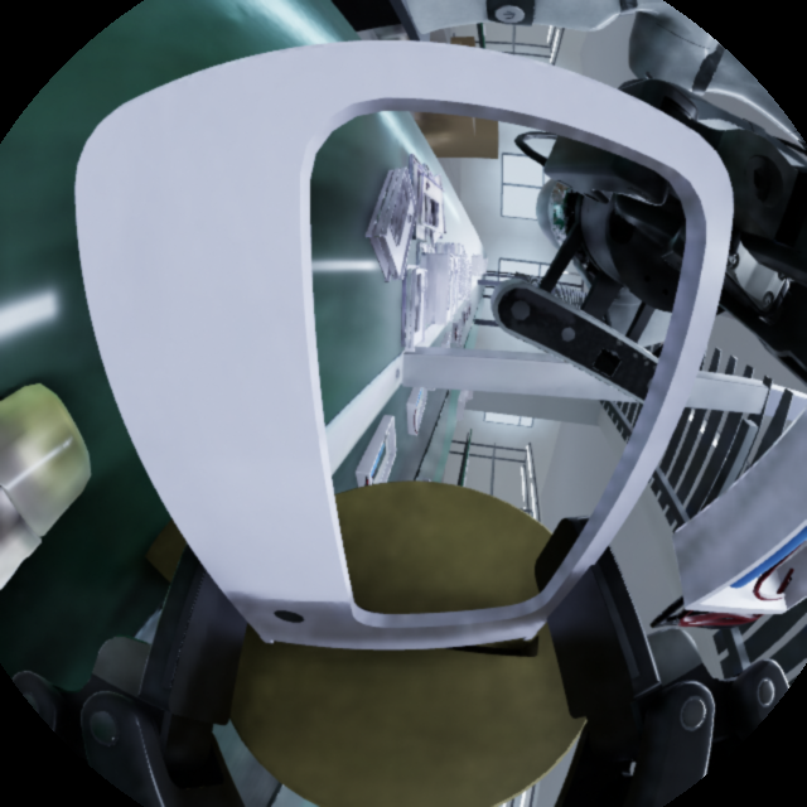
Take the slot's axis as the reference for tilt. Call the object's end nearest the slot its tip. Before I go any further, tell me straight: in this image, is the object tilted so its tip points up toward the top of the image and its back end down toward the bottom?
No
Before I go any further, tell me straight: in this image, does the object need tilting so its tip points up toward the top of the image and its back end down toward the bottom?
Yes
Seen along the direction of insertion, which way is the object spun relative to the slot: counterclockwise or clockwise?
It's spun counterclockwise.
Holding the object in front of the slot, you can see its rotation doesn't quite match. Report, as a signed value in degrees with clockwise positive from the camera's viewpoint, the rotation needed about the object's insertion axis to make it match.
+15.6 degrees
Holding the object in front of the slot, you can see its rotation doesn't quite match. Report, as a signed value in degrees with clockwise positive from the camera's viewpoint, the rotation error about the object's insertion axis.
-15.6 degrees
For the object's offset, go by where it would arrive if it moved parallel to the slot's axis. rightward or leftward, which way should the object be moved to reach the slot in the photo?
rightward
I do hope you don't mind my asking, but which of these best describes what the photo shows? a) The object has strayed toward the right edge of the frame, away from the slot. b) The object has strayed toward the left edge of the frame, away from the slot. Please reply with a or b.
b
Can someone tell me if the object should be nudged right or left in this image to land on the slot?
It should be nudged right.
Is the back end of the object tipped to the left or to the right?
right
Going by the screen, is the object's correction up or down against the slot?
The correction is up on the screen.
